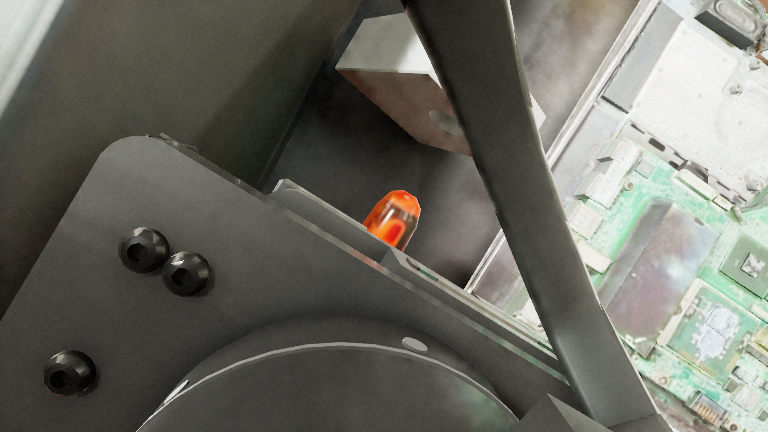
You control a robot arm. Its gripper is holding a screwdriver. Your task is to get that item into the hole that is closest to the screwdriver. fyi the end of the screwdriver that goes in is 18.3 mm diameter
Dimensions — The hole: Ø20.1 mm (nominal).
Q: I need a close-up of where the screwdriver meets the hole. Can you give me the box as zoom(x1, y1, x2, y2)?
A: zoom(330, 30, 570, 270)
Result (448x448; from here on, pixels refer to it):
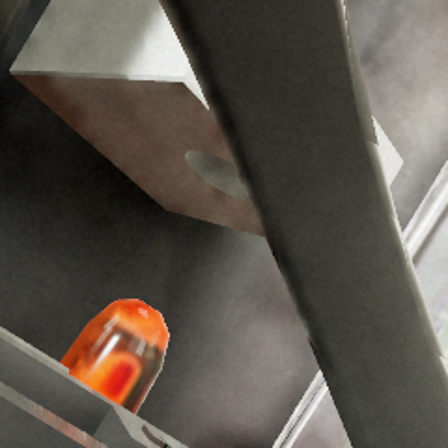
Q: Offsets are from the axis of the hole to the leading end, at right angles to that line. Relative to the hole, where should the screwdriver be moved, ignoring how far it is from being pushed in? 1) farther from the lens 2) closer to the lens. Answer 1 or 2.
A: 1
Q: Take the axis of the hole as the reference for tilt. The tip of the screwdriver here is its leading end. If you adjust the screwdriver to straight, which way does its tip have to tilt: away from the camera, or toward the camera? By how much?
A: Away from the camera, 6 degrees
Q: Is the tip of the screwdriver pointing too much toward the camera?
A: Yes
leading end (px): (149, 306)
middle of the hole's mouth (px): (225, 177)
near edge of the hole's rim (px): (232, 164)
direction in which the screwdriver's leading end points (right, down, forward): [0.53, -0.84, -0.09]
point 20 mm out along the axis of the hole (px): (178, 256)
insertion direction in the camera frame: [0.51, -0.86, 0.01]
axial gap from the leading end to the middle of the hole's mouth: 33 mm
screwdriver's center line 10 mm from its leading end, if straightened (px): (124, 348)
